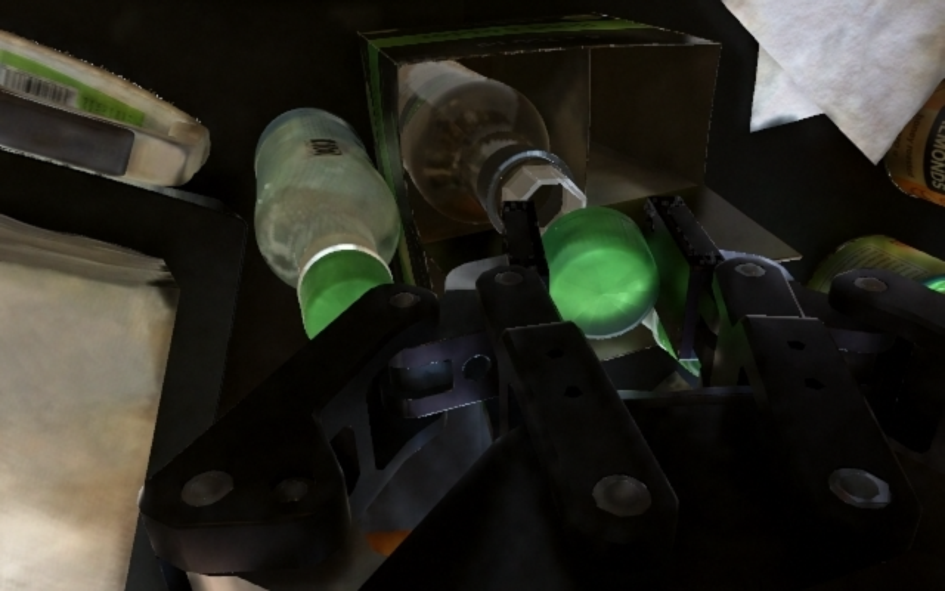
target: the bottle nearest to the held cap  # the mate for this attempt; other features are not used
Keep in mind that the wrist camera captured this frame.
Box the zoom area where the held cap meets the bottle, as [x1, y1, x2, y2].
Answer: [470, 130, 700, 360]
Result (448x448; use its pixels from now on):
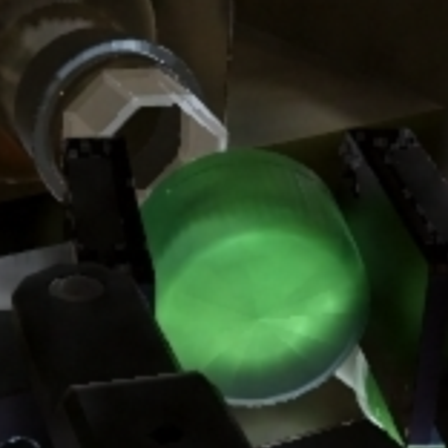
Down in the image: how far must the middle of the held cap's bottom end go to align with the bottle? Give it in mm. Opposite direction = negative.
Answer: -2
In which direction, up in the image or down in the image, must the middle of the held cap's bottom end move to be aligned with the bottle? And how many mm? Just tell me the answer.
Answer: 2 mm up
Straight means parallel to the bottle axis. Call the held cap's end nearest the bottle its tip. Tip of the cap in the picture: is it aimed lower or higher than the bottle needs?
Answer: higher
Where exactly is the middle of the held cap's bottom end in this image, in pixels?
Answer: (234, 245)
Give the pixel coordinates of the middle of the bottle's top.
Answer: (159, 165)
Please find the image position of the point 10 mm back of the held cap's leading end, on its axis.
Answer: (248, 287)
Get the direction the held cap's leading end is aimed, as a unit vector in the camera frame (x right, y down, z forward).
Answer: [-0.02, -0.53, 0.85]
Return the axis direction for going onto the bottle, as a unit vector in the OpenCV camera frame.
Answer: [-0.26, -0.41, 0.87]
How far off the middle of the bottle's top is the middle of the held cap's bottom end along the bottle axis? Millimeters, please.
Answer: 24 mm
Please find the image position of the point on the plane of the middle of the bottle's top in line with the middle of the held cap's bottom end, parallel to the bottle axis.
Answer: (163, 181)
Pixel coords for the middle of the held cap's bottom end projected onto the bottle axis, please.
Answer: (230, 227)
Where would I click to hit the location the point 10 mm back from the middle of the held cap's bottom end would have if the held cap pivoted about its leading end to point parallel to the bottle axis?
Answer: (270, 276)
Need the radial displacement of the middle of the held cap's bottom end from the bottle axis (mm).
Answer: 3
